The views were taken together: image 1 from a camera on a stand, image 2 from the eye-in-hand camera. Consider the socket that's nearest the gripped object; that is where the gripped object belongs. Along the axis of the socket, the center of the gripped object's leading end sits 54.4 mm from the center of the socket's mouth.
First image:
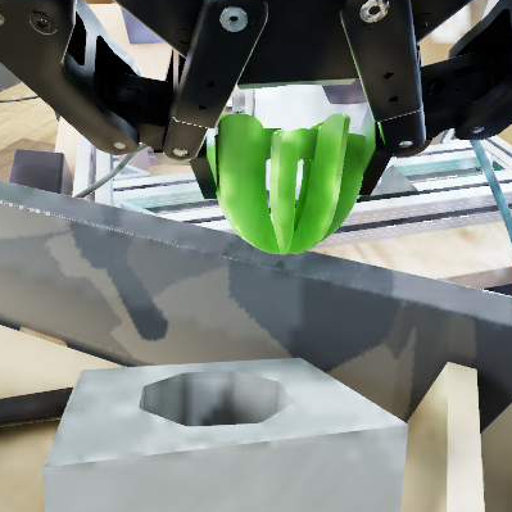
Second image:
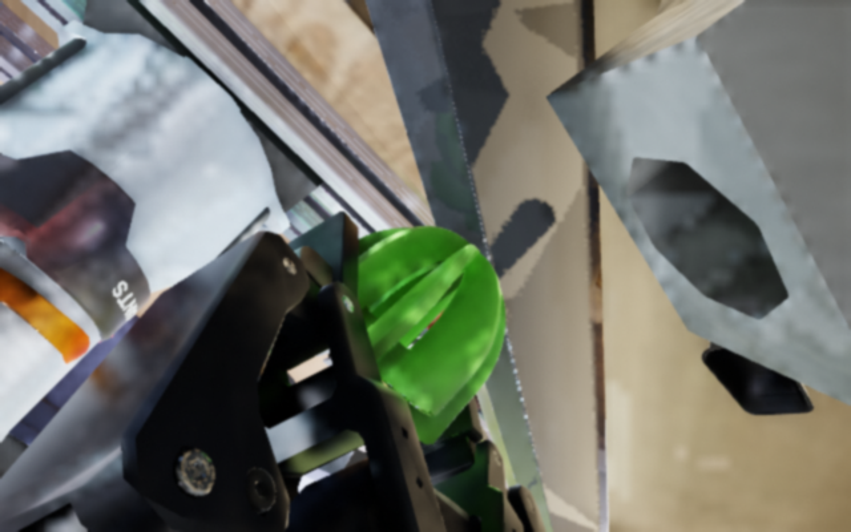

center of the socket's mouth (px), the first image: (215, 393)
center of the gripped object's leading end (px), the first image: (281, 252)
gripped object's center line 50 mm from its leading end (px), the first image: (288, 123)
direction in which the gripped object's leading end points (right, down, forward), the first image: [-0.01, 0.93, 0.38]
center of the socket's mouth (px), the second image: (695, 237)
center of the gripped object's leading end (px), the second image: (477, 254)
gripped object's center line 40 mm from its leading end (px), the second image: (384, 344)
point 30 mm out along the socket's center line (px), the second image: (615, 297)
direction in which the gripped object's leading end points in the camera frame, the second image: [0.71, -0.67, 0.22]
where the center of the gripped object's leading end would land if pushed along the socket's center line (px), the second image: (617, 151)
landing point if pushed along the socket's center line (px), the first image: (277, 375)
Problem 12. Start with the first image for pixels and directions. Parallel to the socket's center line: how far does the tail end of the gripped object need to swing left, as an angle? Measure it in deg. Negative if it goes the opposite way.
0
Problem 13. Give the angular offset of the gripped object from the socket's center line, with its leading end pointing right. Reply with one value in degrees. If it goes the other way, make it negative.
0
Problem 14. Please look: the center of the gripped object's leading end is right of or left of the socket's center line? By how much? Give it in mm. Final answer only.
right, 25.2 mm
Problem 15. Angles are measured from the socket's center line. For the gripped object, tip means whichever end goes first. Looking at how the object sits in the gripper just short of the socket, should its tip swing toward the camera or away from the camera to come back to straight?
Its tip should swing 14° toward the camera.
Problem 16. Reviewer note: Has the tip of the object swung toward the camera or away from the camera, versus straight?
The tip has swung 14° away from the camera.
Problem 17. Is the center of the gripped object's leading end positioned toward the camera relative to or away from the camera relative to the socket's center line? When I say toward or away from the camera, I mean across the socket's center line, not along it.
away
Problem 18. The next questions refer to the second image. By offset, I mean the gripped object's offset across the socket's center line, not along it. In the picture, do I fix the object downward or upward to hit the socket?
Fix it downward in the picture.
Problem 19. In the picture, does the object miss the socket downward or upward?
It misses upward in the picture.
